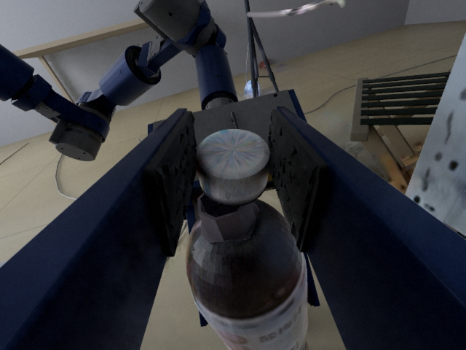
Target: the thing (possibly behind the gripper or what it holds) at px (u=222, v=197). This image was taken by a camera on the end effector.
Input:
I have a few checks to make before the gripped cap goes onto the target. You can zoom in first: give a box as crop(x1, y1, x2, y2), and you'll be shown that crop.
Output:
crop(180, 120, 300, 240)
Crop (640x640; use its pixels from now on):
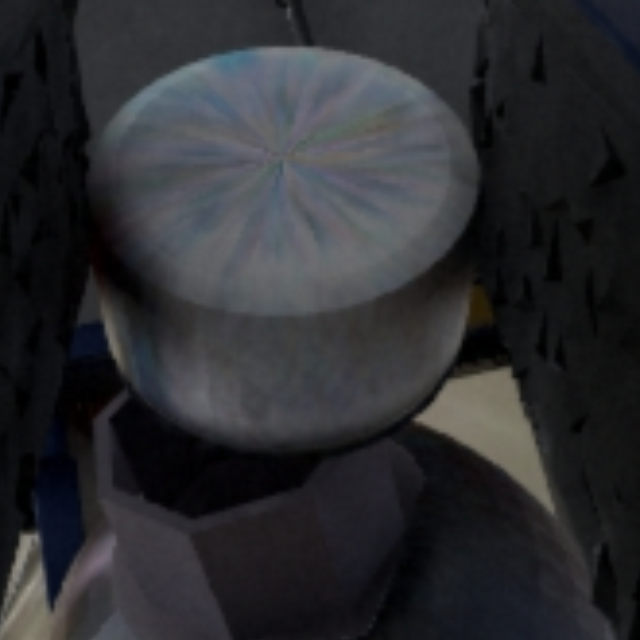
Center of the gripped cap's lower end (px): (285, 311)
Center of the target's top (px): (228, 415)
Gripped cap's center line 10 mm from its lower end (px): (282, 233)
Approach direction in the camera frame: [0.22, 0.79, 0.57]
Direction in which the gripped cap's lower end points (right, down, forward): [0.03, 0.66, 0.75]
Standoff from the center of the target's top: 5 mm
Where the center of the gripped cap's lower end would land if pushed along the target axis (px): (297, 354)
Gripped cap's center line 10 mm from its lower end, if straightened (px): (260, 218)
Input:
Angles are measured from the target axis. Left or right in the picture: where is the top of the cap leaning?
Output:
Right
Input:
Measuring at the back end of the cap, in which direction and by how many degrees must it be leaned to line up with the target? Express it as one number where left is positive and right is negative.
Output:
+8°
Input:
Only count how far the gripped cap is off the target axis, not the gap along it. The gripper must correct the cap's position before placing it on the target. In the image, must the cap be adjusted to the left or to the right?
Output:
To the left
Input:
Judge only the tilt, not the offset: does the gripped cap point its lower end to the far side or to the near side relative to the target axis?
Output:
Far side
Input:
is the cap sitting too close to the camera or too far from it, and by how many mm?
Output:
too far from the camera, 5 mm
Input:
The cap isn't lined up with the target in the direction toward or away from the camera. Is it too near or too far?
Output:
Too far
